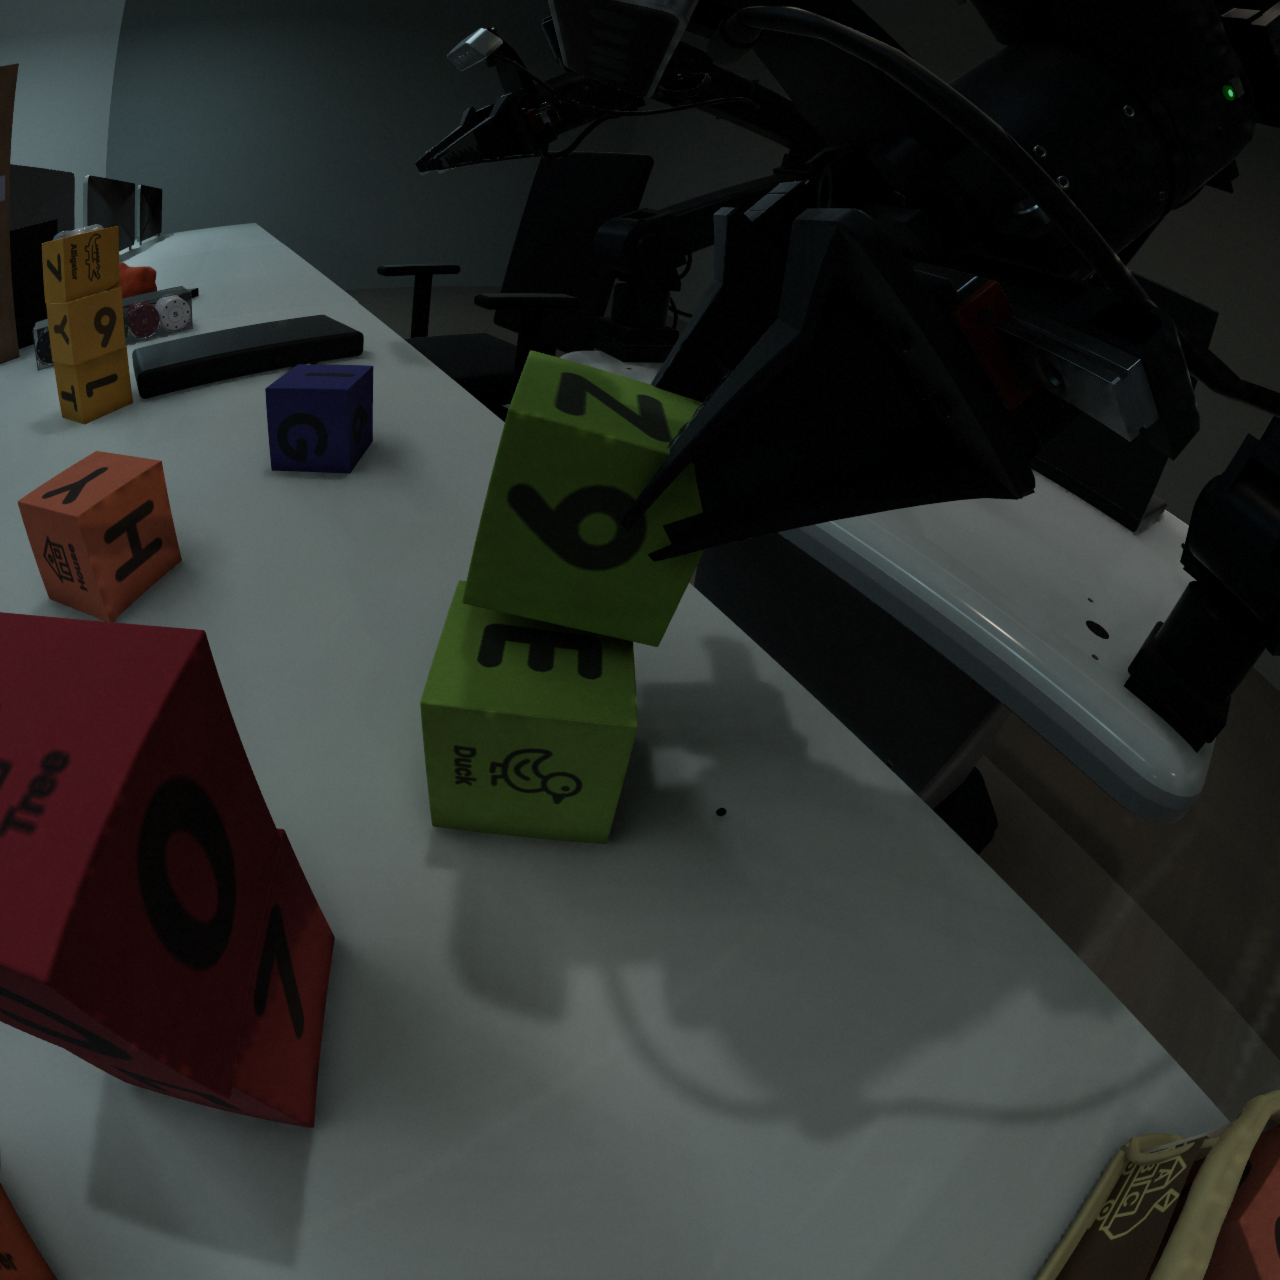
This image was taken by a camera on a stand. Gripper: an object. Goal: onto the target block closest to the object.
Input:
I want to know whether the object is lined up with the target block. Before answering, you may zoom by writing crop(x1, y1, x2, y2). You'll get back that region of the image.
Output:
crop(390, 270, 900, 780)
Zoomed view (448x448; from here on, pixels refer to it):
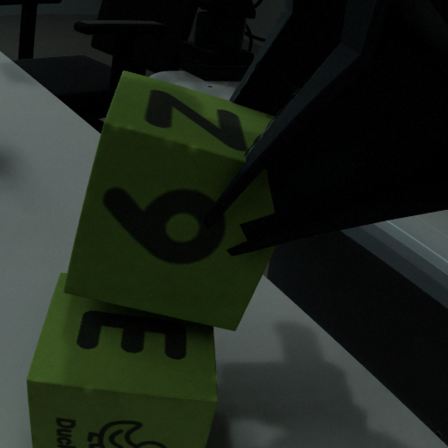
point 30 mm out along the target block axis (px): (139, 237)
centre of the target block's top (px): (129, 329)
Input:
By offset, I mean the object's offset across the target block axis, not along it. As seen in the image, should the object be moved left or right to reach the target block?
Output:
Left
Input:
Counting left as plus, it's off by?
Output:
-4.7 mm
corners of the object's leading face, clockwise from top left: (86, 206), (222, 241), (235, 332), (62, 293)
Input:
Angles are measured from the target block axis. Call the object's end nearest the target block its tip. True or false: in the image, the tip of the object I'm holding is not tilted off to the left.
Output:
False
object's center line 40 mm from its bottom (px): (193, 146)
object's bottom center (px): (153, 263)
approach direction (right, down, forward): [-0.18, 0.77, 0.61]
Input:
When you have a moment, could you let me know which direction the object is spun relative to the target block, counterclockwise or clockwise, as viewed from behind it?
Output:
Counterclockwise
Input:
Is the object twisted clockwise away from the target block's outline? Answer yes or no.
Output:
No
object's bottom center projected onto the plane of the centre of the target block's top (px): (150, 286)
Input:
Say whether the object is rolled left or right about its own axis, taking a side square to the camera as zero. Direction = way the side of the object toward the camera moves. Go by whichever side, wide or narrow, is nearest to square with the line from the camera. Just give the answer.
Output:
right
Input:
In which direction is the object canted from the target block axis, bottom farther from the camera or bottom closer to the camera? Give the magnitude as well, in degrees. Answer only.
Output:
farther, 1°
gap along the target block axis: 8.7 mm
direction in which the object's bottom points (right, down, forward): [-0.33, 0.74, 0.59]
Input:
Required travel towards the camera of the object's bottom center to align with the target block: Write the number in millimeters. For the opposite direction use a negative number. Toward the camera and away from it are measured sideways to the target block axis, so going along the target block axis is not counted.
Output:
22.5
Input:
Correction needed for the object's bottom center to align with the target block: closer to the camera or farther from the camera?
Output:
closer
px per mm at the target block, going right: 3.5
